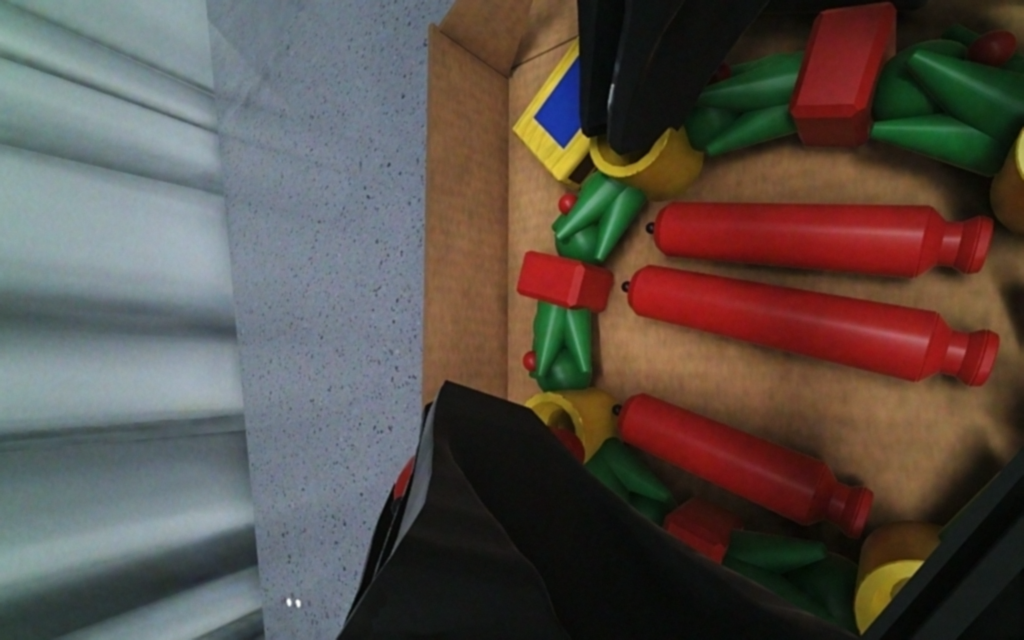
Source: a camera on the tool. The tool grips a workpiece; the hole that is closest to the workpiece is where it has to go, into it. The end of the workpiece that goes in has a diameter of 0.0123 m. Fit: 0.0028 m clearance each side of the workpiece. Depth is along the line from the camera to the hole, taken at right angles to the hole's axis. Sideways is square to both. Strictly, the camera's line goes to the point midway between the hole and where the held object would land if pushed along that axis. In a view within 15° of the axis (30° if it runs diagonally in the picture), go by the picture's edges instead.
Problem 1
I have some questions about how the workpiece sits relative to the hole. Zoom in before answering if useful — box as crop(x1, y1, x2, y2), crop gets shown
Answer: crop(470, 320, 710, 560)
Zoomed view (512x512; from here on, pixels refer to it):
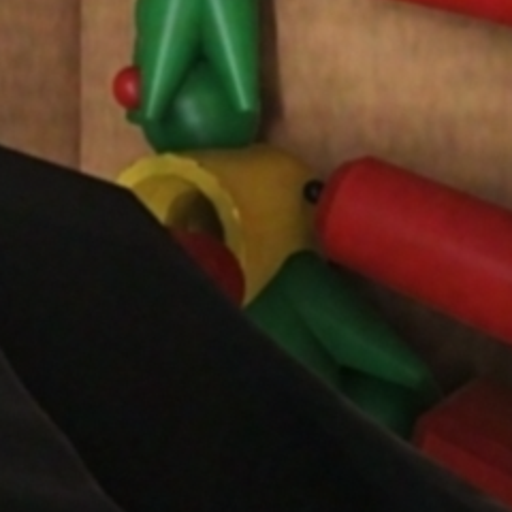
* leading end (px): (205, 281)
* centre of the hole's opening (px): (167, 241)
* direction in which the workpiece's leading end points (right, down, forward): [0.58, 0.07, 0.81]
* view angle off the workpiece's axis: 30.6°
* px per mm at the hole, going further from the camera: 5.9
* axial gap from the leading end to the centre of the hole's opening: 9.2 mm
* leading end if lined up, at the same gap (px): (127, 250)
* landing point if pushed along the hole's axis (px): (243, 269)
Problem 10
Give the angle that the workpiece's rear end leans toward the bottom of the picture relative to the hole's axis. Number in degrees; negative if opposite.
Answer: 0.9
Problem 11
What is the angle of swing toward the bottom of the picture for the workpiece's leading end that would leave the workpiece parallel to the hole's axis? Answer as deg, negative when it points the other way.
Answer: 0.9
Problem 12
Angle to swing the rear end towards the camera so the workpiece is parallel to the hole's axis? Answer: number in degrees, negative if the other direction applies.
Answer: -3.5
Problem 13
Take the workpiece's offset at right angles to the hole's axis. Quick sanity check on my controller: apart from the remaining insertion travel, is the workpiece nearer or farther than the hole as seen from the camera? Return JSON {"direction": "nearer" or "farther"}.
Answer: {"direction": "nearer"}
